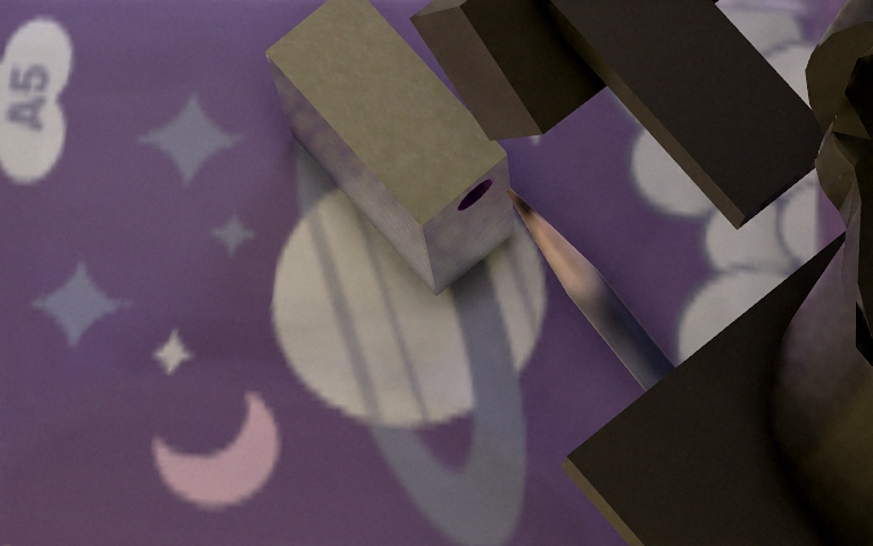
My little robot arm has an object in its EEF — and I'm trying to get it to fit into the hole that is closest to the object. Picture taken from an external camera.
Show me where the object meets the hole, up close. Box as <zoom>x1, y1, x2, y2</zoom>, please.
<zoom>420, 100, 640, 320</zoom>
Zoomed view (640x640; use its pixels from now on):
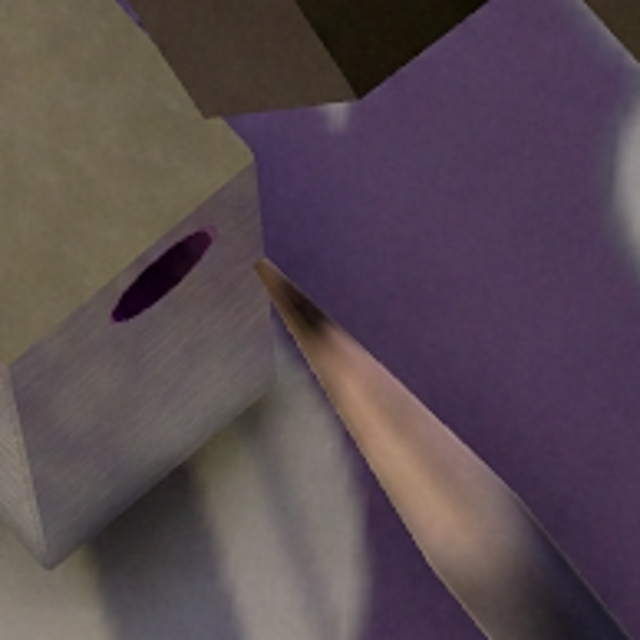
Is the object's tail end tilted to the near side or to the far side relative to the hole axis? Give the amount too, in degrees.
Far side, 11°
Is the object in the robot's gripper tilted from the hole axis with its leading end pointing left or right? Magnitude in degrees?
Right, 3°
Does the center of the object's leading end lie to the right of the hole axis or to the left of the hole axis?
Right
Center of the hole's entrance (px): [162, 275]
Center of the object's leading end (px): [258, 261]
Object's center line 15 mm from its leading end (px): [405, 444]
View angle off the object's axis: 87°
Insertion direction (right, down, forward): [-0.65, -0.73, 0.23]
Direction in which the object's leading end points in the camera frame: [-0.63, -0.78, 0.05]
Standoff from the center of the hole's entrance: 3.2 mm
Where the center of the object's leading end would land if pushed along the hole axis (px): [225, 225]
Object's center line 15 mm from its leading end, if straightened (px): [412, 431]
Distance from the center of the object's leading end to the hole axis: 5.3 mm
